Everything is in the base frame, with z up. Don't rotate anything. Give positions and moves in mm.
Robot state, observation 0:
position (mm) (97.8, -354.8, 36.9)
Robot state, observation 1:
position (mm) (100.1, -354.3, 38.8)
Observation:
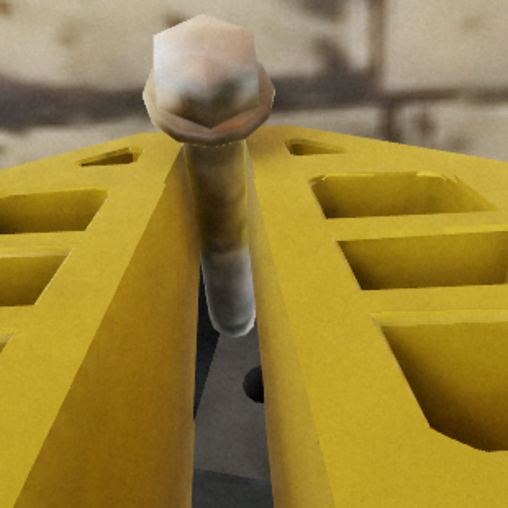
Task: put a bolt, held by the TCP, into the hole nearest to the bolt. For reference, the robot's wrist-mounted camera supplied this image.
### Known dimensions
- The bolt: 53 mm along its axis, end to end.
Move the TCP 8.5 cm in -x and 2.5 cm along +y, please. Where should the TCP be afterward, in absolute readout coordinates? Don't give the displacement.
(15.1, -329.3, 38.8)
